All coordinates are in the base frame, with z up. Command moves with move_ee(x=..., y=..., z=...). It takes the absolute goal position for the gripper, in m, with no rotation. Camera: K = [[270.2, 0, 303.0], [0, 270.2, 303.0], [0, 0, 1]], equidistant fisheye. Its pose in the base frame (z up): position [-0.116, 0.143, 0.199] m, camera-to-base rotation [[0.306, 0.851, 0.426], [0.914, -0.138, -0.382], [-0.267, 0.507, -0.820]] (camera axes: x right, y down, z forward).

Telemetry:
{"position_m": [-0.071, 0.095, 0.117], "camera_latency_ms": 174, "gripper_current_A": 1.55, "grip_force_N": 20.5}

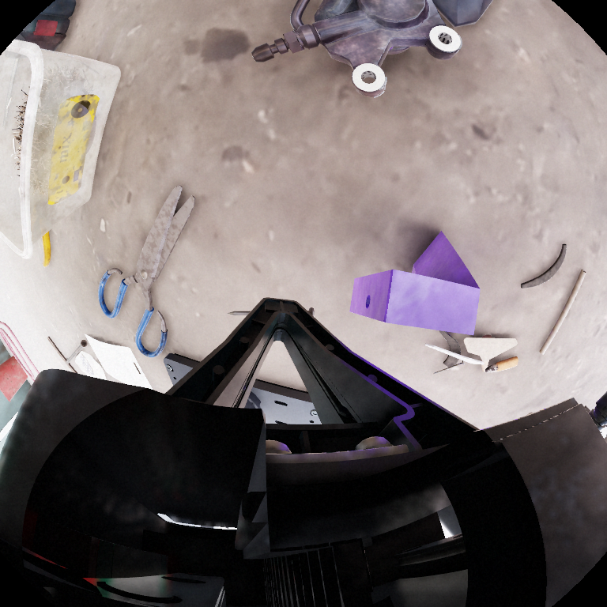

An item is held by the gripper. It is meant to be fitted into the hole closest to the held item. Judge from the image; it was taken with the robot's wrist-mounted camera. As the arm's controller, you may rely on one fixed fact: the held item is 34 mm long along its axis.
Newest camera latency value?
174 ms
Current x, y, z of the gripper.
[-0.071, 0.095, 0.117]
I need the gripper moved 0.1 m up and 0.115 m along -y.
move_ee(x=-0.071, y=-0.020, z=0.217)
